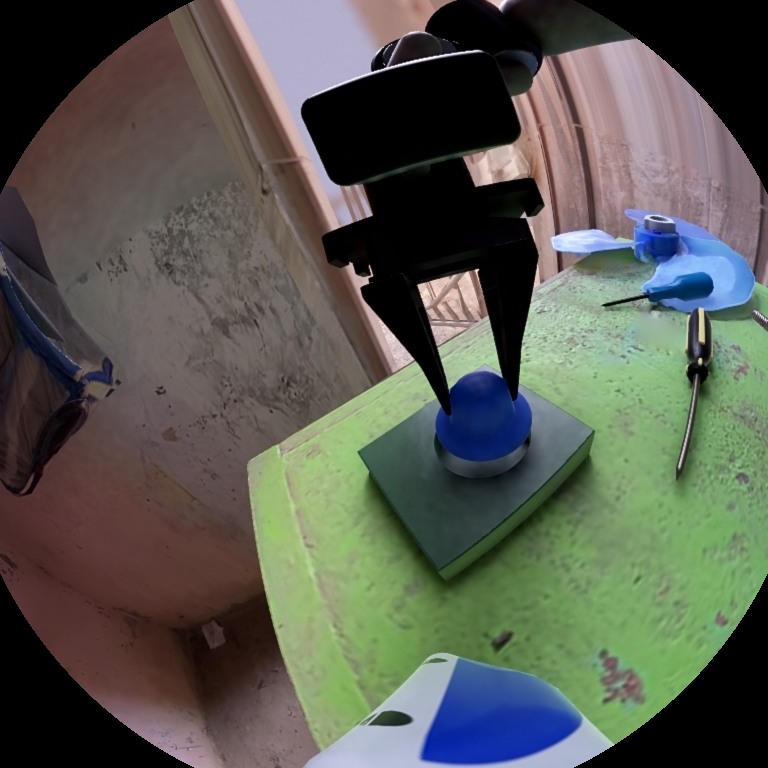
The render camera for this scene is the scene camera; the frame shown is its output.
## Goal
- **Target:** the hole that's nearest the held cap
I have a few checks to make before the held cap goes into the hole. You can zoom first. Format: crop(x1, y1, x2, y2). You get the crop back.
crop(390, 360, 570, 540)
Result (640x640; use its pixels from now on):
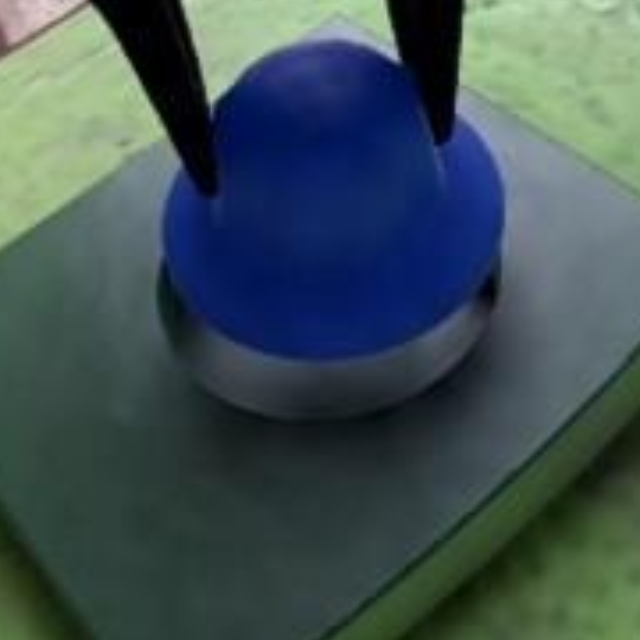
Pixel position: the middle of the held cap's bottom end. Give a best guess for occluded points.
(332, 214)
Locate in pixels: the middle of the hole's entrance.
(326, 266)
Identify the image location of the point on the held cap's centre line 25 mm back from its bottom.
(314, 101)
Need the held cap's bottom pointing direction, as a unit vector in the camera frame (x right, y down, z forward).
[0.33, 0.74, 0.59]
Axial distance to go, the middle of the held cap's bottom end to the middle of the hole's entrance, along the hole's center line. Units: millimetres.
12.8 mm
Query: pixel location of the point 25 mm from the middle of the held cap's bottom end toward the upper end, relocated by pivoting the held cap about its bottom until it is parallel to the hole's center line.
(311, 102)
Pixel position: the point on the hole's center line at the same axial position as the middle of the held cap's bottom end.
(317, 217)
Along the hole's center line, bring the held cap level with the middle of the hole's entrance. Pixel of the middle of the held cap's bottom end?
(341, 263)
